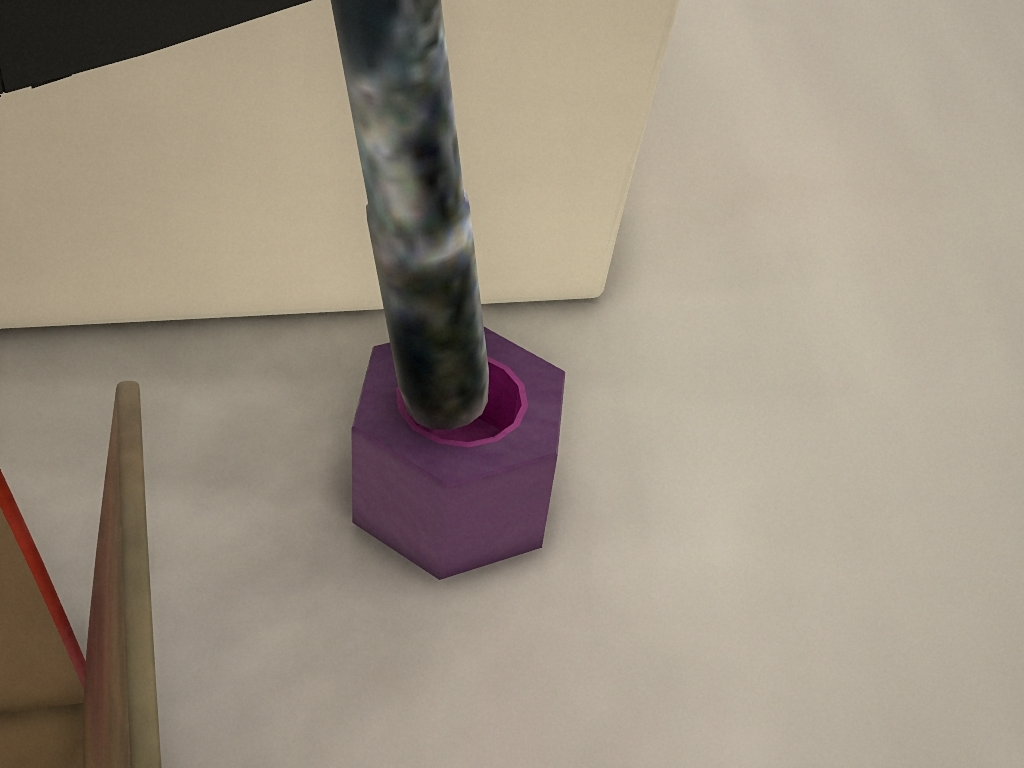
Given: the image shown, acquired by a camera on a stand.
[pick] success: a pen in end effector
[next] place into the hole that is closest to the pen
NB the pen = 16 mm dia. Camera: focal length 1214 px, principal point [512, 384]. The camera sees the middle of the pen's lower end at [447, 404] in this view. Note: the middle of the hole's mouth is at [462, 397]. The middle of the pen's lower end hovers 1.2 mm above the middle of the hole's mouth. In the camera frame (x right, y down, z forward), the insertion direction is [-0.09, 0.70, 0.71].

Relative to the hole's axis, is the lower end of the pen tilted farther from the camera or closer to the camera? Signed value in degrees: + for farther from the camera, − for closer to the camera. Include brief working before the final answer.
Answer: If it were straight, the pen would be seen about 44° from end-on
It's seen about 46° from end-on
Its back end leans 46 - 44 = 2° farther from the camera, so its lower end points closer to the camera
Final answer: -2
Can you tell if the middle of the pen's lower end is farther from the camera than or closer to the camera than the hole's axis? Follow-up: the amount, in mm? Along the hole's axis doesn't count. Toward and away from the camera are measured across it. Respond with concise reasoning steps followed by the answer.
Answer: Lower end at [447, 404], hole at [462, 397]
Gap along the axis ≈ 1.2 mm
Pushed straight in, it lands at [447, 409]
Its miss has a component of 13.3 px closer to the camera
Scale that way ≈ 4.06 px/mm
Offset = 13.3 / 4.06 = 3.3 mm
Final answer: 3.3 mm closer
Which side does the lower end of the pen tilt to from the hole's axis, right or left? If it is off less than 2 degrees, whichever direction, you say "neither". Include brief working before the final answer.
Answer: Lower end at [447, 404]
50 mm back along its center line: [411, 163]
If it were straight, that would be at [464, 169]
The difference has a component of 53.2 px left
At about 6.81 px/mm, that's 53.2 / 6.81 = 7.8 mm
Its back end leans asin(7.8 / 50) = 9° that way, so its lower end points right
Final answer: Right
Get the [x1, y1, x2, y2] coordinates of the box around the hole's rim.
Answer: [402, 355, 521, 441]
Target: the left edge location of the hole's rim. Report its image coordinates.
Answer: [402, 392]
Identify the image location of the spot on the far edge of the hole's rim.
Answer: [465, 355]
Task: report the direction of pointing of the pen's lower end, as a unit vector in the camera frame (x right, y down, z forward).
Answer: [0.07, 0.72, 0.69]
